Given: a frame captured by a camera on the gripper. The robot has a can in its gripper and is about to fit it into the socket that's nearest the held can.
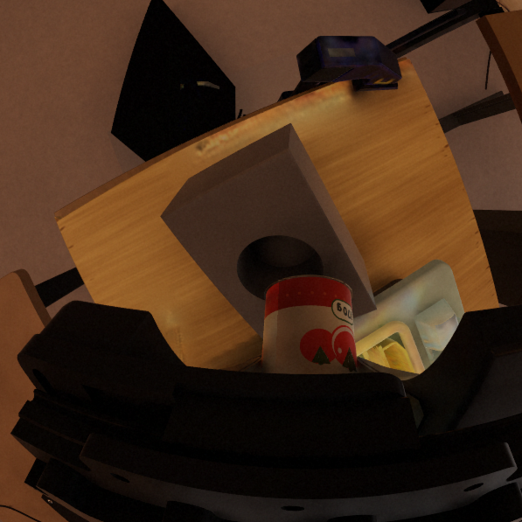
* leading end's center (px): [308, 297]
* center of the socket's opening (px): [279, 271]
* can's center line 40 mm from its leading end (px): [309, 370]
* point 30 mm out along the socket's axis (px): [277, 310]
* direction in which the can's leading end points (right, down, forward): [0.00, -0.72, 0.70]
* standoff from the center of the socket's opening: 14.0 mm
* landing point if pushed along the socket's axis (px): [307, 280]
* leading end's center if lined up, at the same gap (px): [278, 288]
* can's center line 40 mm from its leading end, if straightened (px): [310, 358]
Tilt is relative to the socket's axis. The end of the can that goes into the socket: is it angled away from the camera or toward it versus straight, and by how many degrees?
Toward the camera, 19°
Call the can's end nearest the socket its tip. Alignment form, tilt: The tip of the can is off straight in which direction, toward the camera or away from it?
The tip is off straight by 19° toward the camera.
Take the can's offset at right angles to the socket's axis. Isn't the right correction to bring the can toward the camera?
Yes
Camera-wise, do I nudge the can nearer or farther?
nearer
